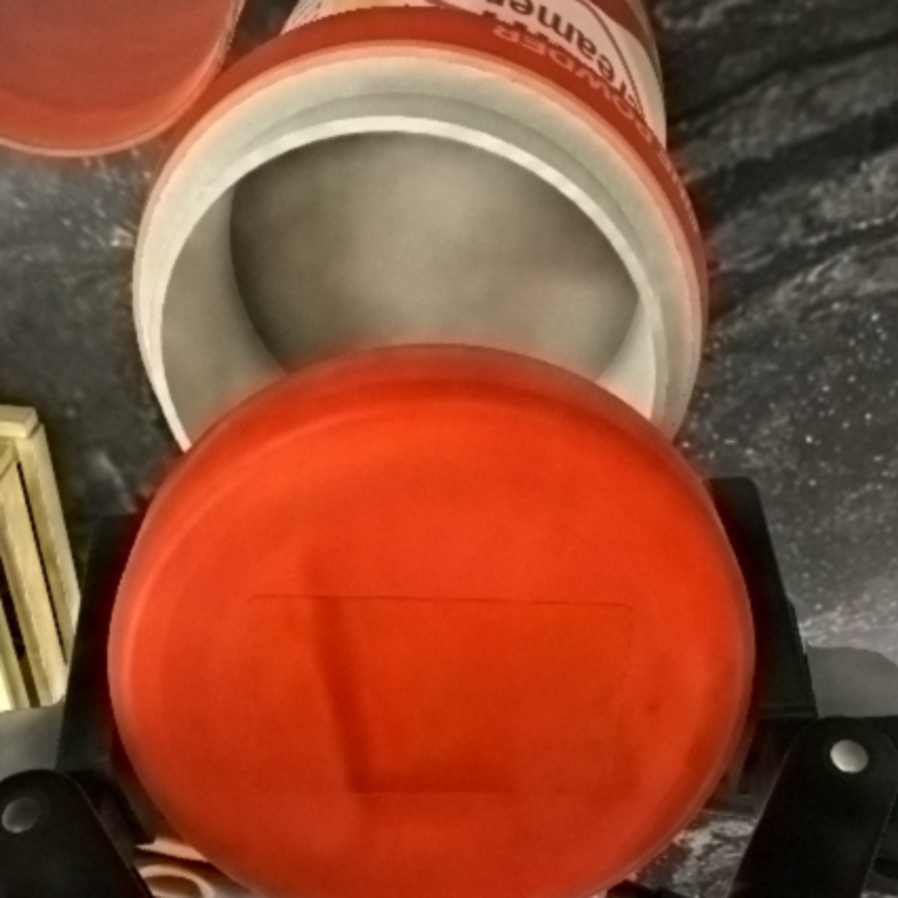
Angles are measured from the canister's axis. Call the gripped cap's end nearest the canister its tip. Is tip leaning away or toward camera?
away
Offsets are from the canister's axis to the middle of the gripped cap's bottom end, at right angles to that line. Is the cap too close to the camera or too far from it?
Too far
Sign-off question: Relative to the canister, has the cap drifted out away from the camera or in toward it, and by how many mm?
Out away from the camera, 21.7 mm
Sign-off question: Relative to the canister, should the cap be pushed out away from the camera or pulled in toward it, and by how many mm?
In toward the camera, 21.7 mm
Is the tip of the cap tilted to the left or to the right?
The tip is tilted to the left.
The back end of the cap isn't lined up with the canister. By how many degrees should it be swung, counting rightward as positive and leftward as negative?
-4.4°
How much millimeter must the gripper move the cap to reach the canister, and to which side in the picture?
9.2 mm to the left
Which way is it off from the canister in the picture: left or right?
Right
